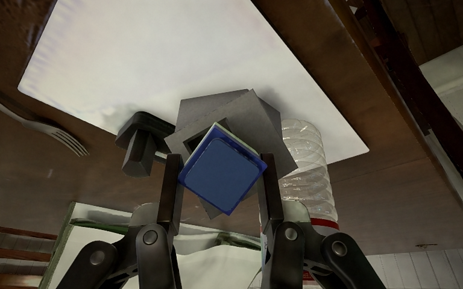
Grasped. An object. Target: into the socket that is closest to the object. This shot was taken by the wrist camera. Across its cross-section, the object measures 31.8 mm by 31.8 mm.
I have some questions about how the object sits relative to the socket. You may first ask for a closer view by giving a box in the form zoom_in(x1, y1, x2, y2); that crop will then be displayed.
zoom_in(150, 100, 300, 250)
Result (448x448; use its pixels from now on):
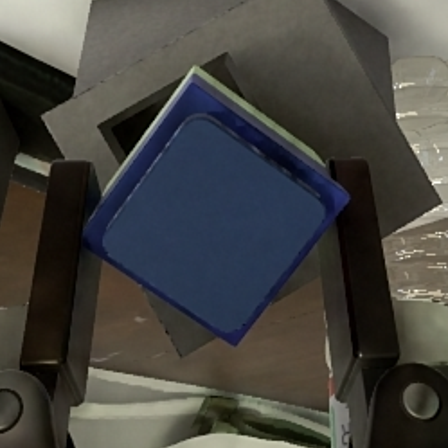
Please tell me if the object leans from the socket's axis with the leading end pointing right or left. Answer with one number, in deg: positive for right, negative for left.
-0.1
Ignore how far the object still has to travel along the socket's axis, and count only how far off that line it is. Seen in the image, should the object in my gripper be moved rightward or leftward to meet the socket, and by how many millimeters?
Leftward, 2.6 mm
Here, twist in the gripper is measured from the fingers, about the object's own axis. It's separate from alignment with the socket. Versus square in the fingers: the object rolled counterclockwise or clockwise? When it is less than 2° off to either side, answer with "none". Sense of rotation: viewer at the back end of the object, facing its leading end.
clockwise
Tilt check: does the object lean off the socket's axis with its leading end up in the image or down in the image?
up
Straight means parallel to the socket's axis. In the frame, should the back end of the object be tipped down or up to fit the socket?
up
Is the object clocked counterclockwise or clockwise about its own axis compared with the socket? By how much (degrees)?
counterclockwise, 24.1°
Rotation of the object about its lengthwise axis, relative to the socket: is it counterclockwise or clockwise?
counterclockwise
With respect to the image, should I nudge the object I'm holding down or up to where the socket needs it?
up
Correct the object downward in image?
No
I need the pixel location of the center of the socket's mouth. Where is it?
[199, 153]
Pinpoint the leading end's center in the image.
[211, 168]
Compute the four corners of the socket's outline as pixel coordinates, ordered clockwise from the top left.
[96, 125], [227, 50], [302, 180], [172, 256]
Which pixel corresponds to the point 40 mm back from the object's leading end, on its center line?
[214, 222]
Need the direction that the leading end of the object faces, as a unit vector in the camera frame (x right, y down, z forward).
[-0.05, -0.17, 0.98]
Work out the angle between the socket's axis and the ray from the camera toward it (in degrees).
0.6°
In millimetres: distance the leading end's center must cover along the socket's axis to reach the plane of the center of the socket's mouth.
Hard to tell from nearly end-on: about 0 to 10 mm. A look from the side would settle it.
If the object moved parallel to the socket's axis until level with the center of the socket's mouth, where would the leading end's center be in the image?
[211, 167]
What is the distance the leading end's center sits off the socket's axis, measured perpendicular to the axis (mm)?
4.1 mm
